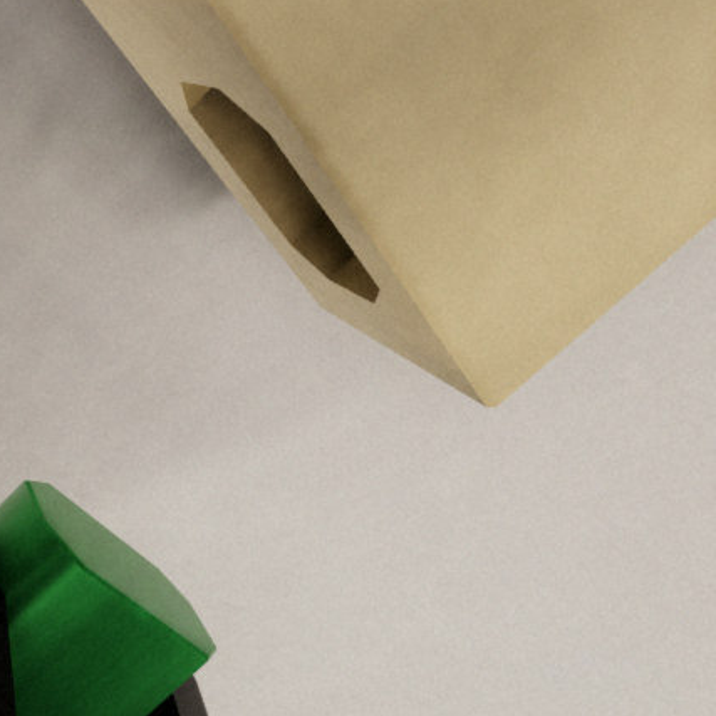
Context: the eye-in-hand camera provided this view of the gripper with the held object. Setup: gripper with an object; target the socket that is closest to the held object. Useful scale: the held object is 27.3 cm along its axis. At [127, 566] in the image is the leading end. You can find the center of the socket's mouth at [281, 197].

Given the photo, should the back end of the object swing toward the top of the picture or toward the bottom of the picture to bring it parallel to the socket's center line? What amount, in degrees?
1° up
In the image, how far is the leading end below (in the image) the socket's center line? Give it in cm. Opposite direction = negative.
1.29
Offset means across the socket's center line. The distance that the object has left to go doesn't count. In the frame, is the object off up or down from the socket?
down
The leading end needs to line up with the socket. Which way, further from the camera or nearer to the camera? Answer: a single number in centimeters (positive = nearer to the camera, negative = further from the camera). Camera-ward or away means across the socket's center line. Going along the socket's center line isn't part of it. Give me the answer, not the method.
-1.29
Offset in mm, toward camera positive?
12.9 mm
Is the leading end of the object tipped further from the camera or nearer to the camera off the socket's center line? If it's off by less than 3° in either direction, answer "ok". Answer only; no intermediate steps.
ok
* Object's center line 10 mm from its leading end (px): [37, 652]
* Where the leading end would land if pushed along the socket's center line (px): [429, 287]
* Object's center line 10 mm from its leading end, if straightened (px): [36, 650]
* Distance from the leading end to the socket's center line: 1.83 cm
